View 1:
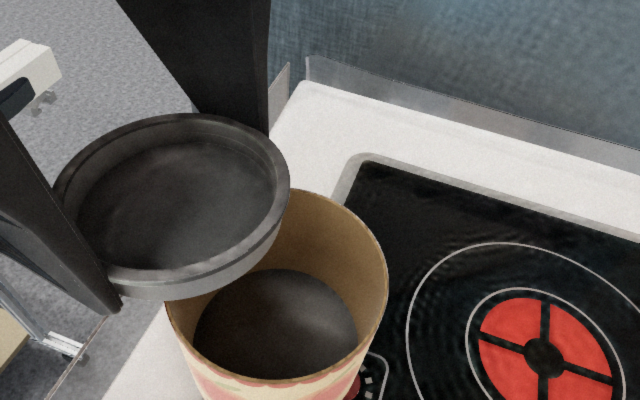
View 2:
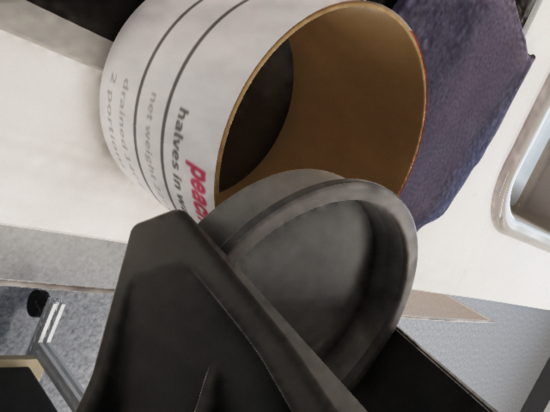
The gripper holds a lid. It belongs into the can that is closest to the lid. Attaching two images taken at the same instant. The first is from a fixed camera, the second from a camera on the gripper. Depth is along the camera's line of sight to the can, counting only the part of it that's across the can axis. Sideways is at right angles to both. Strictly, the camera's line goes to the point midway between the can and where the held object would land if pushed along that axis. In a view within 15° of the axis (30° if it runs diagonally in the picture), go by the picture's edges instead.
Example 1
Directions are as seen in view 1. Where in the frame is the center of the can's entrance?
[278, 271]
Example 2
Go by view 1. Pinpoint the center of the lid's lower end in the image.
[181, 212]
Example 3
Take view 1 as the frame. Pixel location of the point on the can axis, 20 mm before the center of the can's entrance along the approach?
[279, 230]
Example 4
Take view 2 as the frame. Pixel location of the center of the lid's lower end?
[268, 298]
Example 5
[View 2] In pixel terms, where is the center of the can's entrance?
[334, 154]
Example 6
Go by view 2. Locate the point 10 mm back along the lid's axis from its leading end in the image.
[297, 324]
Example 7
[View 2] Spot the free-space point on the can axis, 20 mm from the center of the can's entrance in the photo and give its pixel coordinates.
[407, 187]
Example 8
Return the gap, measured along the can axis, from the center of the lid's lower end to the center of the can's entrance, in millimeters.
4.3 mm
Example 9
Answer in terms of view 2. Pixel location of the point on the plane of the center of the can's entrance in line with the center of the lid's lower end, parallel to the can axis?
[256, 288]
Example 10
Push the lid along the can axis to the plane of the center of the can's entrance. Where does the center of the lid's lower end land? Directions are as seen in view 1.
[183, 221]
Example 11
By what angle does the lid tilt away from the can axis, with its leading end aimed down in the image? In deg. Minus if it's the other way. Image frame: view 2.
-4
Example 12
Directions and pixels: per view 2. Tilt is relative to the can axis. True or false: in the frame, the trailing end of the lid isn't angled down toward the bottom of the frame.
False
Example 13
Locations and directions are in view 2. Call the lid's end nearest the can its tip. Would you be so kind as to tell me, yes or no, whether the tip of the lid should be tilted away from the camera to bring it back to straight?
No
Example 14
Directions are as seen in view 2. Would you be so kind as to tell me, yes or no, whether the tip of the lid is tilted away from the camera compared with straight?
Yes
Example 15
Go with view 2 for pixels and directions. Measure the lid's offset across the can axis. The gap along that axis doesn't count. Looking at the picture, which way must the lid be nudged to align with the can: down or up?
Up
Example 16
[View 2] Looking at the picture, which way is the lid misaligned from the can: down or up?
Down
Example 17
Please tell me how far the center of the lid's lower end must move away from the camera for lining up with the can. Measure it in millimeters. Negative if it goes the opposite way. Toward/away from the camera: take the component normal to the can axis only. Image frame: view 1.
-22.5
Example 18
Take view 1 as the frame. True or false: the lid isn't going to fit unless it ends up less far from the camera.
True
